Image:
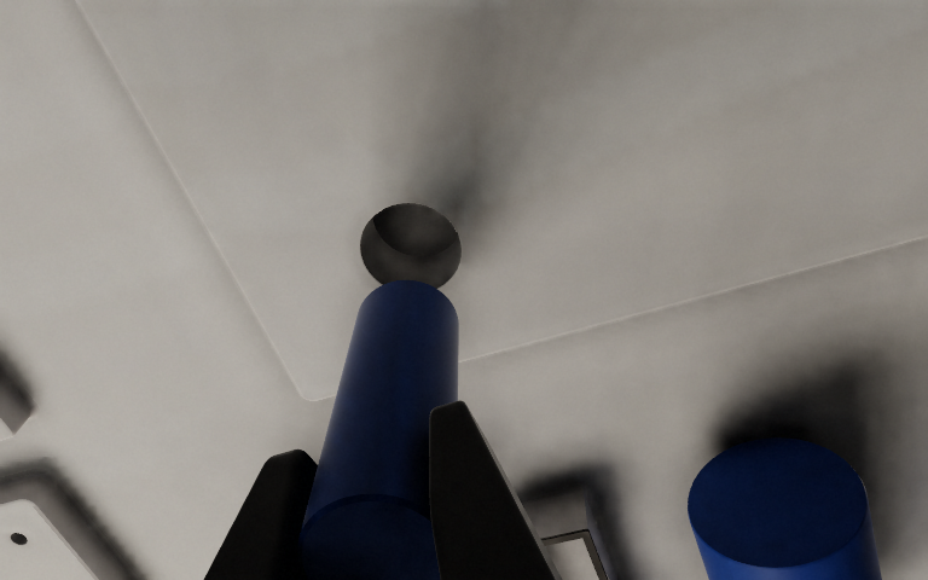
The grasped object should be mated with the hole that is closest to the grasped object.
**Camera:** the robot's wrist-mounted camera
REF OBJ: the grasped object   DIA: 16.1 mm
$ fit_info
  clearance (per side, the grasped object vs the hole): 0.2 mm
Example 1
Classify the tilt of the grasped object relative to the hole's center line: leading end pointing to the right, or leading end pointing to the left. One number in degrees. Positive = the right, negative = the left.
-1.4
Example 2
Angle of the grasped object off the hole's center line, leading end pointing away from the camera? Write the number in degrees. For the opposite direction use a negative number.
4.4
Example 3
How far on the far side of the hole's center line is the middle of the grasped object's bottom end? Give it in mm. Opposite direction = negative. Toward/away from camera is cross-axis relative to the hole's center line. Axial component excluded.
6.5
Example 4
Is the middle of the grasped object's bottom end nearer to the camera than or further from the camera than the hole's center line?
further
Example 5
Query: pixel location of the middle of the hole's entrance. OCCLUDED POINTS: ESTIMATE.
(410, 250)
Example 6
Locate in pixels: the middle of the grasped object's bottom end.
(407, 324)
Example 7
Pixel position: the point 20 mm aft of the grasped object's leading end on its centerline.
(398, 395)
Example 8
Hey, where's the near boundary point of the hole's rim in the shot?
(419, 204)
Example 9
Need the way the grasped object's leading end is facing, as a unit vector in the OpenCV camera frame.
[0.00, -0.44, 0.90]
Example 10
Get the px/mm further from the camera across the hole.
5.3
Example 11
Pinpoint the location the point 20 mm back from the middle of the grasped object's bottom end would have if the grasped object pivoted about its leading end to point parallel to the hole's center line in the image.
(392, 404)
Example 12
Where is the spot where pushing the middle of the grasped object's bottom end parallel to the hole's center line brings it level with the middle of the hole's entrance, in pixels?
(415, 285)
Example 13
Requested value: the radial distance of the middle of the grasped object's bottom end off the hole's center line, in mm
6.8 mm
